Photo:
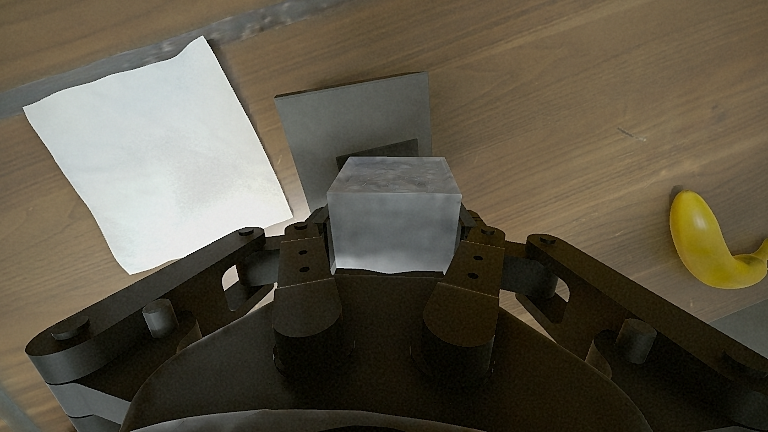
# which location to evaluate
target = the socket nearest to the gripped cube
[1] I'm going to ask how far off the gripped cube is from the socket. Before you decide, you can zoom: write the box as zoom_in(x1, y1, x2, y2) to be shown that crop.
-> zoom_in(250, 70, 470, 290)
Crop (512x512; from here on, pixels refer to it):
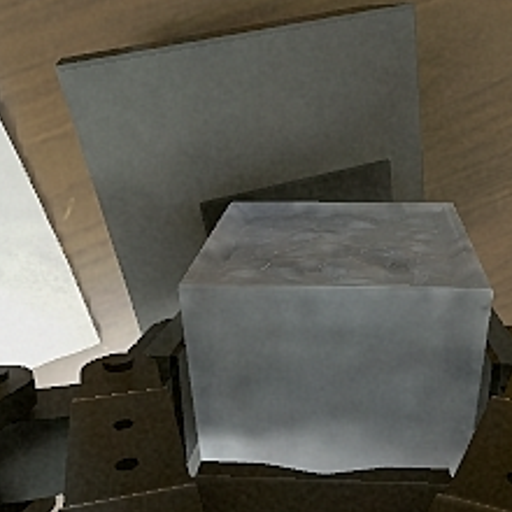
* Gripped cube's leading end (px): (339, 297)
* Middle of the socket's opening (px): (310, 268)
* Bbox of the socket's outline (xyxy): [198, 158, 402, 368]
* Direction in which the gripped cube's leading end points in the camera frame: [0.07, -0.49, 0.87]
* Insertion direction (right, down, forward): [-0.31, -0.44, 0.84]
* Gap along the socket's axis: 25 mm
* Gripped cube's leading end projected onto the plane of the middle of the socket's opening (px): (310, 266)
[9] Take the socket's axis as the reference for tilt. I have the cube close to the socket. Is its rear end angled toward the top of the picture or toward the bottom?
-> Bottom
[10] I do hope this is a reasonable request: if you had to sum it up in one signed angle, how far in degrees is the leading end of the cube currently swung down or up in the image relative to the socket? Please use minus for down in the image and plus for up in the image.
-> +2°
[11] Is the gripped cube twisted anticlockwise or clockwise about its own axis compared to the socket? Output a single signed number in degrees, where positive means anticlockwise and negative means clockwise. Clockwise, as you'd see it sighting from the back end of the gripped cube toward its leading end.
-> -7
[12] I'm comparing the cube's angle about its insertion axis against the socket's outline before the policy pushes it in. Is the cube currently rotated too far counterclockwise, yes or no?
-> No.
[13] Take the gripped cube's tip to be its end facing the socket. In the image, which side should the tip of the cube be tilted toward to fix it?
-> Left
